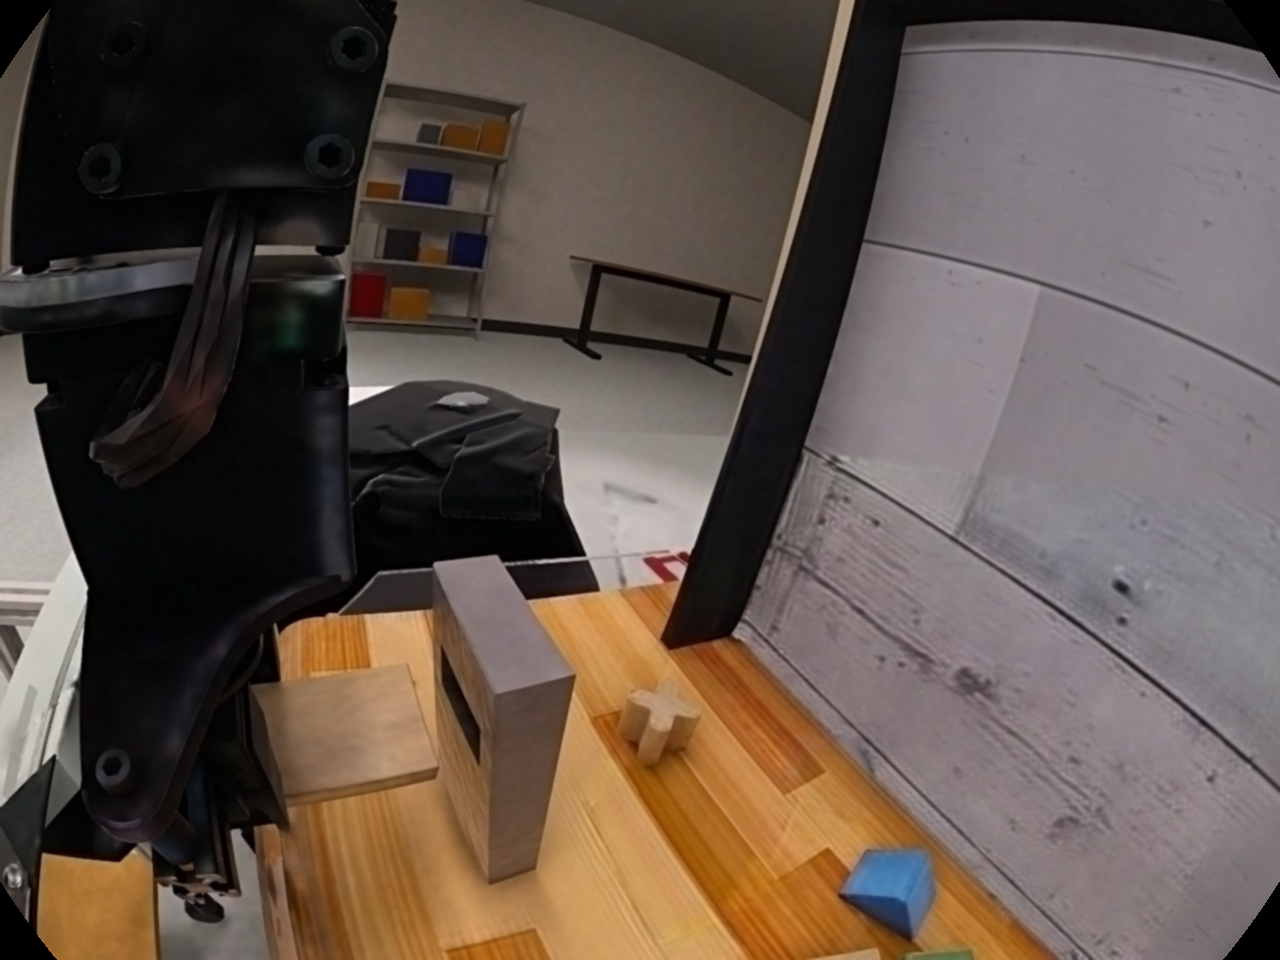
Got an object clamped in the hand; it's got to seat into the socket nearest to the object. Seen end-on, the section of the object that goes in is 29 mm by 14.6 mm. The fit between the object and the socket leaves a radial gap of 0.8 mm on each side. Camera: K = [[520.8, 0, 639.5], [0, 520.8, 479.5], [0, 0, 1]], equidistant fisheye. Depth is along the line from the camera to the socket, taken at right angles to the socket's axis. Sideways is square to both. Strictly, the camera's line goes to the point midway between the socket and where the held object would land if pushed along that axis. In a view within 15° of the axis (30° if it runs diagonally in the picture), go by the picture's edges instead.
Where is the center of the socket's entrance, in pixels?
(458, 704)
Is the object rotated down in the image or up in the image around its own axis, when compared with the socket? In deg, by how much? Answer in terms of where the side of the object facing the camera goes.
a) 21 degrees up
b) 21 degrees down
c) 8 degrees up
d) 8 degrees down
b
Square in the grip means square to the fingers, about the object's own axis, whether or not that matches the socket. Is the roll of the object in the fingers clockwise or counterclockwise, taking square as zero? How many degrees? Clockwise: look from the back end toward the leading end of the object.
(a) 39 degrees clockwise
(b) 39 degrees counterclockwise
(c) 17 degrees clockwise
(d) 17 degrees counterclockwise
c
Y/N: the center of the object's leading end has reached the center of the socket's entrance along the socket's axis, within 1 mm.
No
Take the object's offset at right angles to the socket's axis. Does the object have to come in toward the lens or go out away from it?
in
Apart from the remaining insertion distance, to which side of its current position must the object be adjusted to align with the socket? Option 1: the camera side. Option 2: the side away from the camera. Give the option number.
1
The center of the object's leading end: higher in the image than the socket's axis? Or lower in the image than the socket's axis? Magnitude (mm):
Lower, 2 mm
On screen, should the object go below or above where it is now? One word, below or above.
above
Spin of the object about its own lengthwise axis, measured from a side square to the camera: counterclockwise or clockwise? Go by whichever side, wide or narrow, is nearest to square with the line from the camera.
Counterclockwise
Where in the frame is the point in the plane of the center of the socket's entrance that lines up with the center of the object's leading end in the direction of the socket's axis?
(458, 713)
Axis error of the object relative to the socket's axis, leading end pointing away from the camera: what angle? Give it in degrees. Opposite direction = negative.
0
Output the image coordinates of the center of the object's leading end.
(422, 721)
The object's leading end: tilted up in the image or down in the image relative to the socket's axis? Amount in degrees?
0 degrees
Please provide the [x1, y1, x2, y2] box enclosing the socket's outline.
[441, 643, 480, 767]
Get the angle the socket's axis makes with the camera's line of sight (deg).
78 degrees
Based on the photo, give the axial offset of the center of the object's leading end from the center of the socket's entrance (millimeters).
10 mm
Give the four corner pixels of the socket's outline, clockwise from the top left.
(441, 643), (480, 729), (479, 767), (441, 683)
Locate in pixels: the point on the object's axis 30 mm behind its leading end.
(311, 740)
